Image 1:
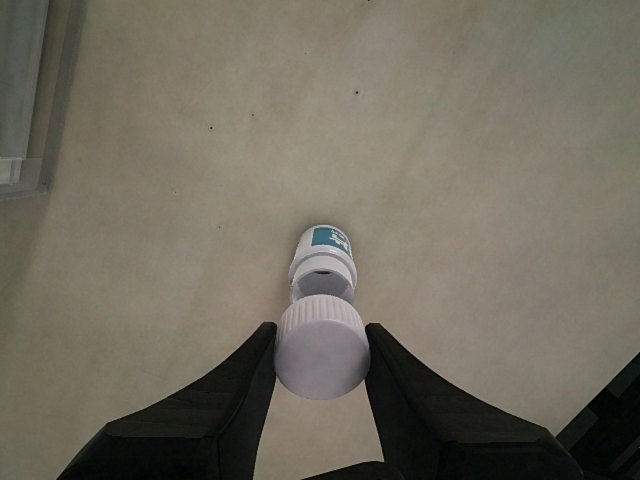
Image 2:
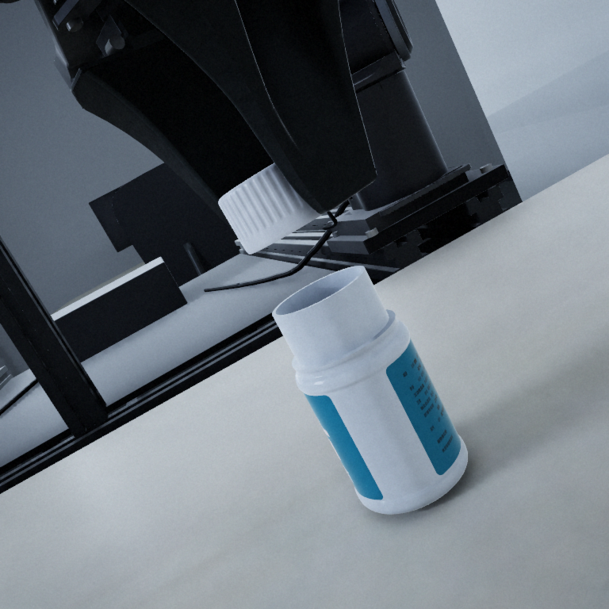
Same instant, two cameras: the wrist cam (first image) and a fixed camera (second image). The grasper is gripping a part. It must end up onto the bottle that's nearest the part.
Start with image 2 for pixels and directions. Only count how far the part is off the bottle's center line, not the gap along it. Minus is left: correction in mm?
-4.5 mm
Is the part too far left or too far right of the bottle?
right
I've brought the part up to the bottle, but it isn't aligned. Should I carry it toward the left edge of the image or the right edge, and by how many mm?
The left edge, 4.5 mm
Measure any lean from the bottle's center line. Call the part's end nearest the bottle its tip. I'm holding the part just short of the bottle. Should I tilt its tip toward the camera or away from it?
Away from the camera.
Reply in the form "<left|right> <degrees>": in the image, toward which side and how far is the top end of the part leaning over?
left 3
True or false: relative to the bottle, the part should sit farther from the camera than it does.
False
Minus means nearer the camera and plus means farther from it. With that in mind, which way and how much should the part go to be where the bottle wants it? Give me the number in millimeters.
-2.6 mm
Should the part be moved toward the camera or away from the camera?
toward the camera
